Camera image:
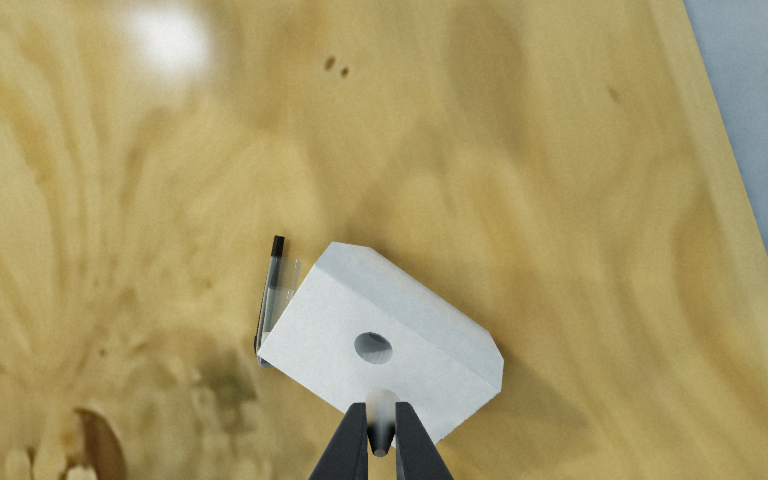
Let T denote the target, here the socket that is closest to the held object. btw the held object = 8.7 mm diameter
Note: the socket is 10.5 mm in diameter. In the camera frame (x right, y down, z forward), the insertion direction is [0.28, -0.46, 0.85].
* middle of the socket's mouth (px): (373, 348)
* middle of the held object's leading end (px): (382, 403)
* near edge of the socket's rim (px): (378, 334)
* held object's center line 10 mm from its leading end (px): (380, 436)
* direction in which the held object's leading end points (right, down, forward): [0.03, -0.41, 0.91]
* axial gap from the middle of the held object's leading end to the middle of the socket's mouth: 13.1 mm
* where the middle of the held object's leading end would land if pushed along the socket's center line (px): (396, 366)
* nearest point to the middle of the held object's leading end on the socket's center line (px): (356, 384)
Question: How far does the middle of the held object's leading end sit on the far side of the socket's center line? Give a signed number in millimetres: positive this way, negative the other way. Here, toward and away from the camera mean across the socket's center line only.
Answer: 2.4
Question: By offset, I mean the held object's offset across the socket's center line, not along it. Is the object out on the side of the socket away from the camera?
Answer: Yes
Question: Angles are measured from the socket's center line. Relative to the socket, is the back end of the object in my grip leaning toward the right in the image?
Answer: Yes
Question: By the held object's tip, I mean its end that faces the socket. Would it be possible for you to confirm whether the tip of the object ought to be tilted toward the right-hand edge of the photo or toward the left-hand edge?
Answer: It ought to be tilted toward the right-hand edge.
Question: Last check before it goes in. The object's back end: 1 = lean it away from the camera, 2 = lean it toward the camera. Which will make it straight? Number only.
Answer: 1
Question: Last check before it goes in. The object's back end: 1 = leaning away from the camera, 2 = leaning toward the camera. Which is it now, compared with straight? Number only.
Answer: 2
